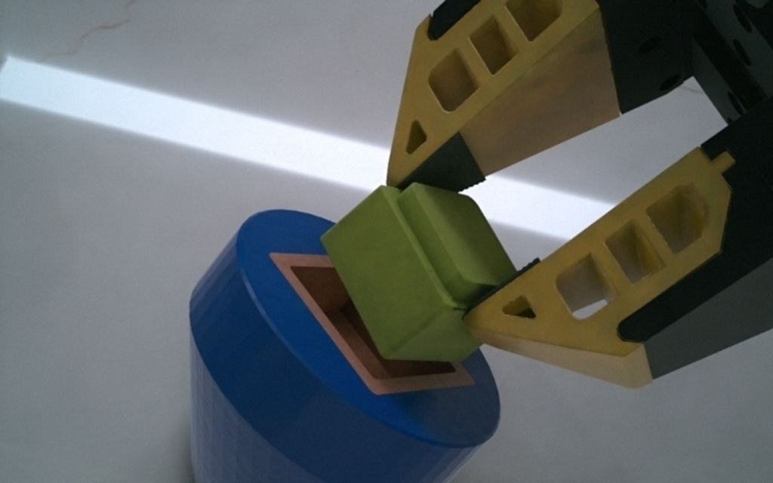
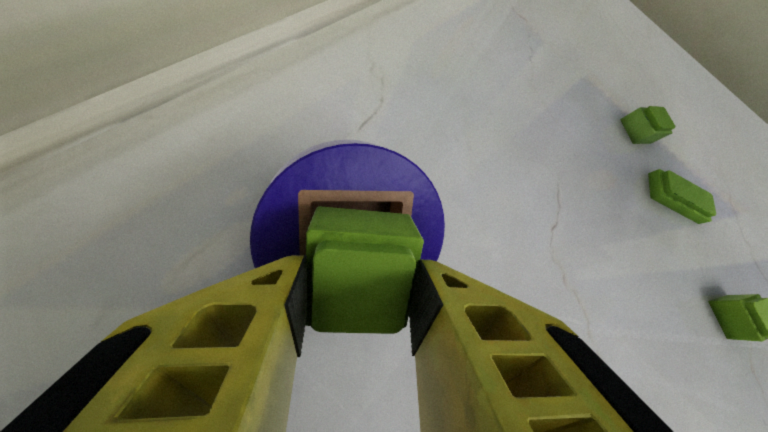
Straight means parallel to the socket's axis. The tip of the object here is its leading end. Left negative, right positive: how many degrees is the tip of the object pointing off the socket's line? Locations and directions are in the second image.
9.3°
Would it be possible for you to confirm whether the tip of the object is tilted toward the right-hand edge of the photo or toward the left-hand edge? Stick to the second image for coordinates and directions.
It is tilted toward the right-hand edge.
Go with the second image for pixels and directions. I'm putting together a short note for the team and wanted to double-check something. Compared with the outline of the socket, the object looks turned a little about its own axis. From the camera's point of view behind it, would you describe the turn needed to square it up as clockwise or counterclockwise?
Counterclockwise
